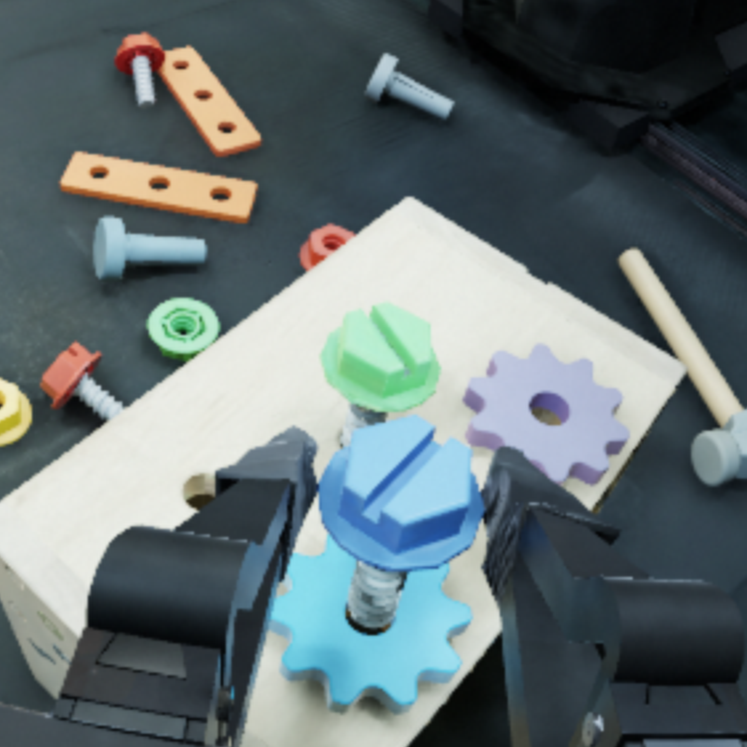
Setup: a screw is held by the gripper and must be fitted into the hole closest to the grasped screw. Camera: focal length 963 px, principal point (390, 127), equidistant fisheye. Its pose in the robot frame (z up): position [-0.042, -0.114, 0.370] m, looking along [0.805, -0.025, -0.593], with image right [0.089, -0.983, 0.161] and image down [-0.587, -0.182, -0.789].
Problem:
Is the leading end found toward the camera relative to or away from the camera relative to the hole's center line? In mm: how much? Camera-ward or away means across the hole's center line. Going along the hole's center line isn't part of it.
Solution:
Toward, 8 mm

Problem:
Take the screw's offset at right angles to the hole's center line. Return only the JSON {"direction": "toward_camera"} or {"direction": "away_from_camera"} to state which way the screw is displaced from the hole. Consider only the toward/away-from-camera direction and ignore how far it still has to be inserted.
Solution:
{"direction": "toward_camera"}

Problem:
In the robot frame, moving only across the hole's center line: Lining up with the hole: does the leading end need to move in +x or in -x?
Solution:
+x

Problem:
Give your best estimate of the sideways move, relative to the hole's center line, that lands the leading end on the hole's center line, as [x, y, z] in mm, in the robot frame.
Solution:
[8.1, -1.5, 0.0]

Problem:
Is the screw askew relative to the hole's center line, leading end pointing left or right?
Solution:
Right

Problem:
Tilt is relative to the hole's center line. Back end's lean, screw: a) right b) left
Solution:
b

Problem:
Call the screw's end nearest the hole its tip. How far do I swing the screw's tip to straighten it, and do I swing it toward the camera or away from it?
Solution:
3°, away from the camera

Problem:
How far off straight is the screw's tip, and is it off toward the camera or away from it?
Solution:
3°, toward the camera

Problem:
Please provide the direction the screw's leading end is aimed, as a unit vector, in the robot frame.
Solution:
[-0.07, -0.02, -1.00]

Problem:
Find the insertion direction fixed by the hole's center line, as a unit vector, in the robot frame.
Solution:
[0.00, 0.00, -1.00]
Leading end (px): (372, 610)
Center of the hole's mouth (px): (370, 612)
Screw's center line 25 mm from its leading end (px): (387, 557)
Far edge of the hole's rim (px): (378, 591)
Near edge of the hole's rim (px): (362, 633)
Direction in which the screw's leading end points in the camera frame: [-0.14, 0.83, 0.54]
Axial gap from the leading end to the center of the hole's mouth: 19 mm
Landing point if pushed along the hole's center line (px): (361, 639)
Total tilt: 4 degrees
